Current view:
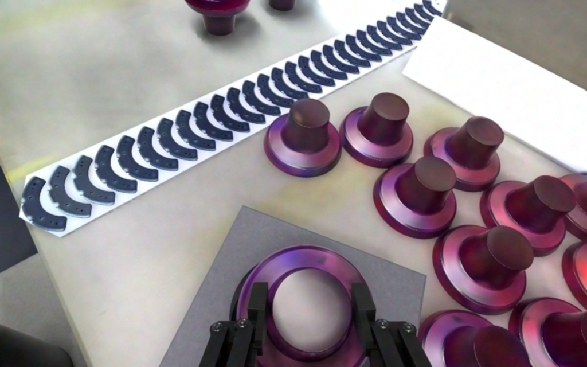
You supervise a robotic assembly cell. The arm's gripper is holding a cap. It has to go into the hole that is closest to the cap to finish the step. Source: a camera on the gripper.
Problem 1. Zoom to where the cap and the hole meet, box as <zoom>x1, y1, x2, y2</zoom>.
<zoom>180, 127, 420, 367</zoom>
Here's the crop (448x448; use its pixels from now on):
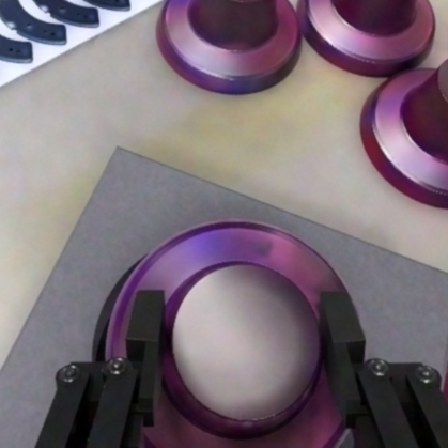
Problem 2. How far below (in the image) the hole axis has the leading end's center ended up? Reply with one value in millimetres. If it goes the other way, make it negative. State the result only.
4
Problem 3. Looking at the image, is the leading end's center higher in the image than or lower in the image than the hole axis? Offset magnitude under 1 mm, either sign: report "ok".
Lower
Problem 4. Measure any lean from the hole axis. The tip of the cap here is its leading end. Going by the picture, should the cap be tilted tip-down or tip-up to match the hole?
tip-down
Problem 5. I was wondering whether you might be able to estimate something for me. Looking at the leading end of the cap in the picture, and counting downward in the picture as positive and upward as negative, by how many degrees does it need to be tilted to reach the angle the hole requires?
+10°
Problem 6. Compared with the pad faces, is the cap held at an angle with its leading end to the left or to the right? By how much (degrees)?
0°
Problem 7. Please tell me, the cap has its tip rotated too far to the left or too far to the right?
Too far to the right.
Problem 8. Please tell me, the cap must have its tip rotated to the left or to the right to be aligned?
To the left.
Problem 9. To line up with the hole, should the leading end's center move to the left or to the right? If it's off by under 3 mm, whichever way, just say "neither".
Left
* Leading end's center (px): (236, 348)
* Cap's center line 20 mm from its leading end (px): (239, 345)
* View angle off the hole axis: 15°
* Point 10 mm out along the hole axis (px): (218, 343)
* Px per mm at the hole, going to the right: 3.0
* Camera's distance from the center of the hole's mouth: 23.8 cm
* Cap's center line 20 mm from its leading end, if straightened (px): (246, 331)
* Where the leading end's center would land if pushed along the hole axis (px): (227, 363)
